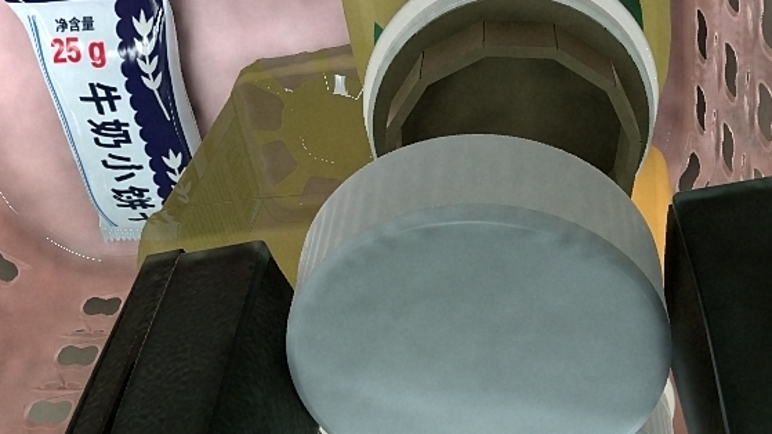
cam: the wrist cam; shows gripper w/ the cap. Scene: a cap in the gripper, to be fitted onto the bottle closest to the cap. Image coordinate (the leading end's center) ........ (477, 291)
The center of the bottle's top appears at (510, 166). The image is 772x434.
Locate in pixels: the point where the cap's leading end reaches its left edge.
(302, 291)

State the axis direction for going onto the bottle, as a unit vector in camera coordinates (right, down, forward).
[0.06, -0.61, 0.79]

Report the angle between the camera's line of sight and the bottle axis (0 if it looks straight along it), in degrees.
30°

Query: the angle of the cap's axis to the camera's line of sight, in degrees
39°

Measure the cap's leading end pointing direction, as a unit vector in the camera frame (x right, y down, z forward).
[0.06, -0.62, 0.78]

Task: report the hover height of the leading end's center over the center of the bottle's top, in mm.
23 mm

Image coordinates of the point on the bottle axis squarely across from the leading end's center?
(513, 275)

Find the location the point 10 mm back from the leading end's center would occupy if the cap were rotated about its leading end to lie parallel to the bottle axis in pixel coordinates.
(476, 352)

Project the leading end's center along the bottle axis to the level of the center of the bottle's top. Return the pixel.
(480, 181)

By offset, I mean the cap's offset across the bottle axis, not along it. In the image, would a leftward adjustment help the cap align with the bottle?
No

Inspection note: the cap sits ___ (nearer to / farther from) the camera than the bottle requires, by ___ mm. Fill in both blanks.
Farther from, 2 mm

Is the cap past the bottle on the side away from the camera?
Yes

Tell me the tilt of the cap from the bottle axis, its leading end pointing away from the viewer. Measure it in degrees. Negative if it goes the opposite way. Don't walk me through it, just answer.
-1

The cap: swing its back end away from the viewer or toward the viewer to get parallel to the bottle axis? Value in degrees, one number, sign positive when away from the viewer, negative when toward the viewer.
-1

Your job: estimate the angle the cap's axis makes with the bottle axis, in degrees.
1°
